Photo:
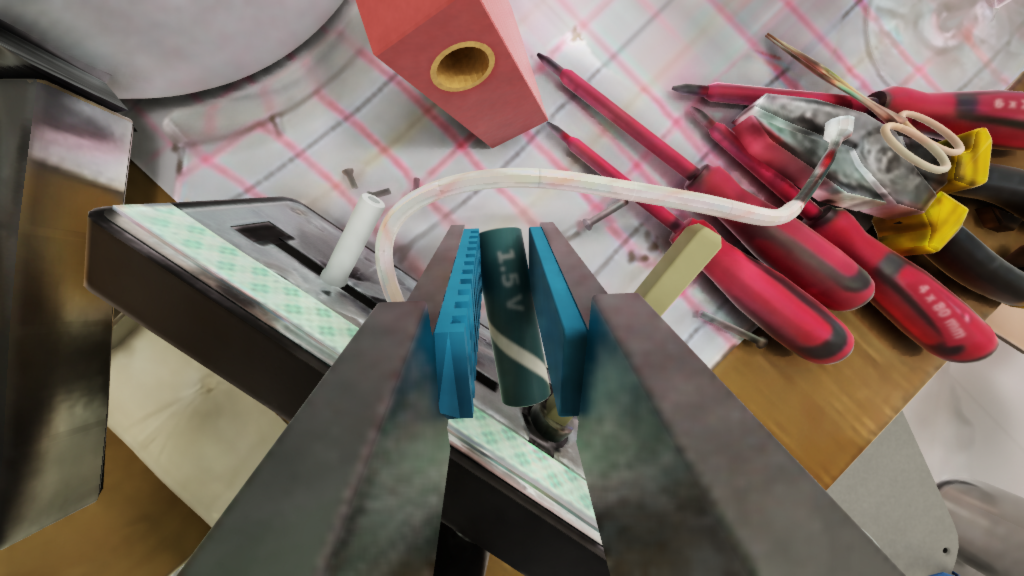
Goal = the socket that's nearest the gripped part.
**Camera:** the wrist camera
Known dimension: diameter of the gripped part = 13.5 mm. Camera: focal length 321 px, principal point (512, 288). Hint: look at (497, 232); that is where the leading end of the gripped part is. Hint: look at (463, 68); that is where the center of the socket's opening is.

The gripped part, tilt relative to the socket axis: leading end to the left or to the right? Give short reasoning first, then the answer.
Leading end at (497, 232)
30 mm back along its center line: (516, 339)
If it were straight, that would be at (530, 335)
The difference has a component of 15.1 px to the left
At about 3.62 px/mm, that's 15.1 / 3.62 = 4.2 mm
Its tail end leans asin(4.2 / 30) = 8° that way, so its leading end points to the right
So: right
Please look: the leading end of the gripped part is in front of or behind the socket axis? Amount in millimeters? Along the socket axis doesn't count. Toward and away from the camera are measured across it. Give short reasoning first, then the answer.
Leading end at (497, 232), socket at (463, 68)
Gap along the axis ≈ 44.5 mm
Pushed straight in, it lands at (446, 78)
Its miss has a component of 3.7 px away from the viewer
Scale that way ≈ 2.51 px/mm
Offset = 3.7 / 2.51 = 1.5 mm
So: 1.5 mm behind
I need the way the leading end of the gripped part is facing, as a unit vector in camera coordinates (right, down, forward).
[-0.18, -0.98, 0.01]
